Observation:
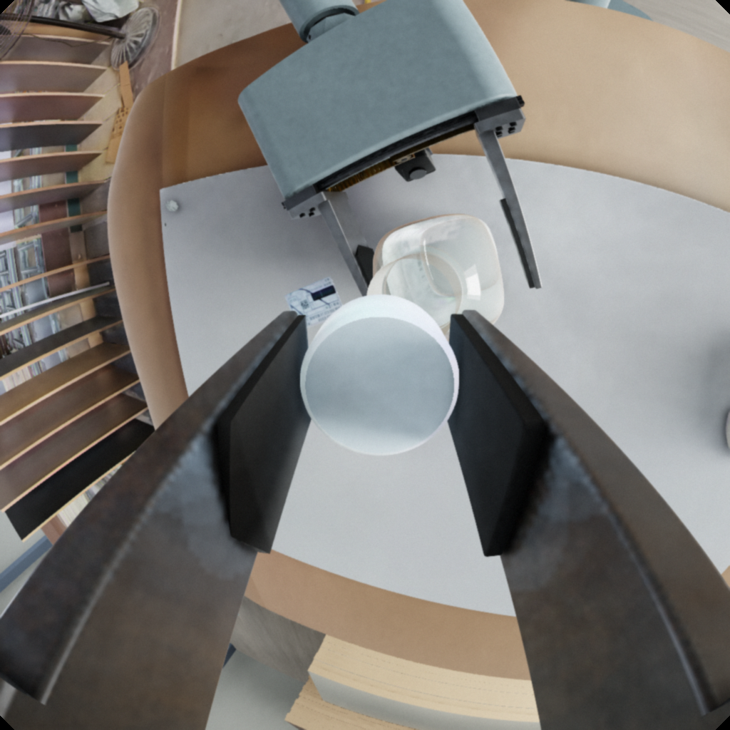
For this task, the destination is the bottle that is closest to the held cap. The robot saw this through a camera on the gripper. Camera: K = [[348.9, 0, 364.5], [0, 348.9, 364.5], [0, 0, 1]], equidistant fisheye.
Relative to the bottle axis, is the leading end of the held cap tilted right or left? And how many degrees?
Left, 18°

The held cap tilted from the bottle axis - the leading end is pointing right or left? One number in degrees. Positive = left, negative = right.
18

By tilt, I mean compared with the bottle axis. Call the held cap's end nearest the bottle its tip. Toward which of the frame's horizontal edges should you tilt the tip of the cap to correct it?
Toward the top edge

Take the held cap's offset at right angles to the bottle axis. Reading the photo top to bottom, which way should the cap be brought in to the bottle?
Toward the top

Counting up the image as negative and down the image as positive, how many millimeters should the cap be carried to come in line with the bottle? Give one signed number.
-8.6 mm
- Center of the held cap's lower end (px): (380, 360)
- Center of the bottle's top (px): (410, 304)
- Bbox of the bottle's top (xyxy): [366, 258, 456, 347]
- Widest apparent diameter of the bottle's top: 93 px
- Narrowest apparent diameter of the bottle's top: 85 px
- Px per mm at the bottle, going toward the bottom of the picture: 2.7
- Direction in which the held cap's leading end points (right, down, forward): [0.05, -0.35, 0.94]
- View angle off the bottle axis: 19°
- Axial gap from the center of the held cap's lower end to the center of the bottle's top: 32.1 mm
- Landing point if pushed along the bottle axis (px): (407, 327)
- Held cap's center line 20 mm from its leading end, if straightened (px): (353, 392)
